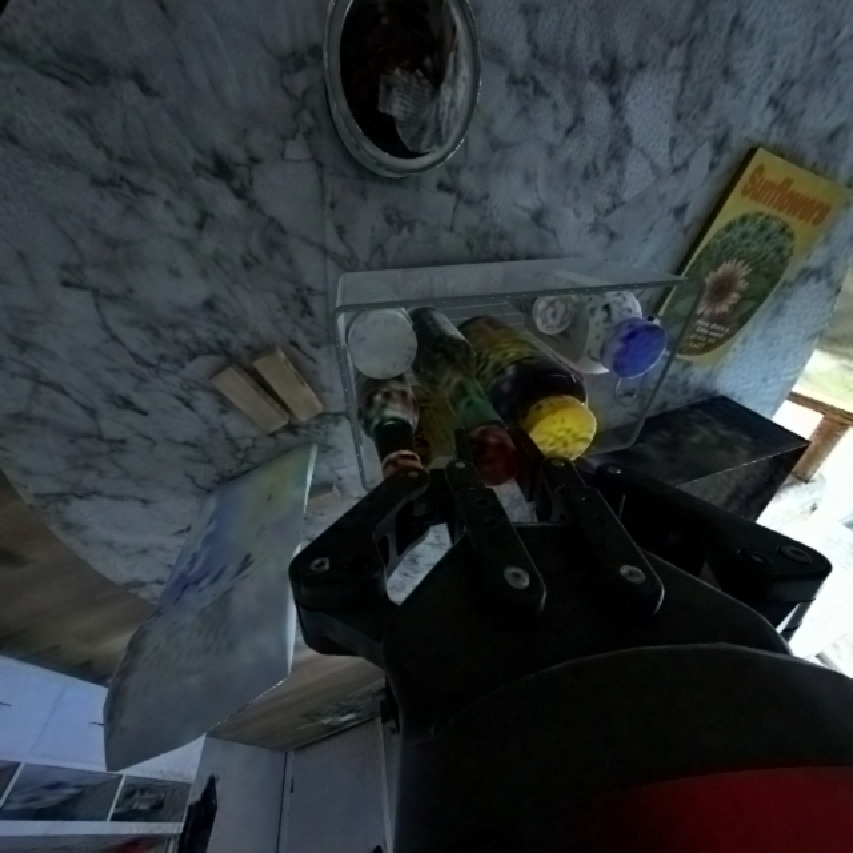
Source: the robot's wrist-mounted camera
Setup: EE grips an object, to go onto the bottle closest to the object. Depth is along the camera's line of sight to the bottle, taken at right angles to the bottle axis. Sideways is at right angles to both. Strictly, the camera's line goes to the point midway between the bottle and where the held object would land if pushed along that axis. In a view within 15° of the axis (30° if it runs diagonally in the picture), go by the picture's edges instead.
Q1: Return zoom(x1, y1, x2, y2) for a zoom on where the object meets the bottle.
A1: zoom(390, 380, 530, 520)
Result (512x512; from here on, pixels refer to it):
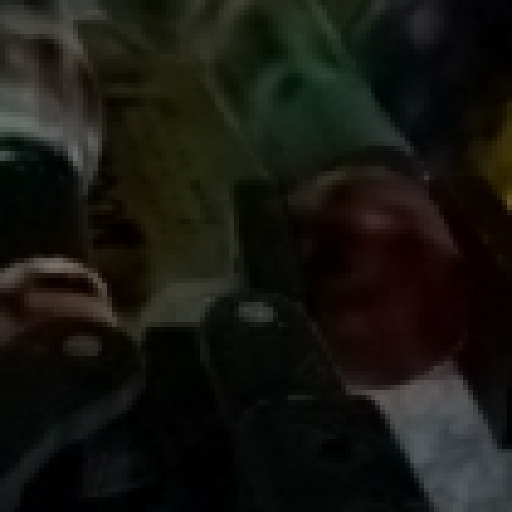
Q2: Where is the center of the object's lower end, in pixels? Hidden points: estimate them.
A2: [354, 243]
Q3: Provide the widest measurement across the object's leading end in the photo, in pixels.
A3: 176 px
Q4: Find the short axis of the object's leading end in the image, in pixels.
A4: 149 px
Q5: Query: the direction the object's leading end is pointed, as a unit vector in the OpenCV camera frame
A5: [-0.01, -0.45, 0.89]
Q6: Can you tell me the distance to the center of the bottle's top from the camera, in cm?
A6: 17.8 cm
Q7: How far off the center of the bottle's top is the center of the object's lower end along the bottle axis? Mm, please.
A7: 9 mm
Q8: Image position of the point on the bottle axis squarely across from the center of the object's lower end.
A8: [386, 242]
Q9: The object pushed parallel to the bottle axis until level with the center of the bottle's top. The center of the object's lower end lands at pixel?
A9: [331, 206]
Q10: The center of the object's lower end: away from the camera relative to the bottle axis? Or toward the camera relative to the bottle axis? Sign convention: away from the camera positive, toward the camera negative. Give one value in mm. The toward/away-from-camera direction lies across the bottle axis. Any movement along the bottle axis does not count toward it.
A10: -3
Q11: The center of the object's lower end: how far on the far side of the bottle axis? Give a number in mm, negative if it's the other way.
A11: -3
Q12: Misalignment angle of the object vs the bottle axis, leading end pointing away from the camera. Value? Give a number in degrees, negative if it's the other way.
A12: 14
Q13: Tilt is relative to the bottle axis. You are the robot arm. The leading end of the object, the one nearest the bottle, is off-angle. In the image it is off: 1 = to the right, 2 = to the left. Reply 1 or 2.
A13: 1
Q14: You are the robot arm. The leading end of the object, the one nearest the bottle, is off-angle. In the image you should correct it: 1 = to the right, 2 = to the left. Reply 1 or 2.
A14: 2
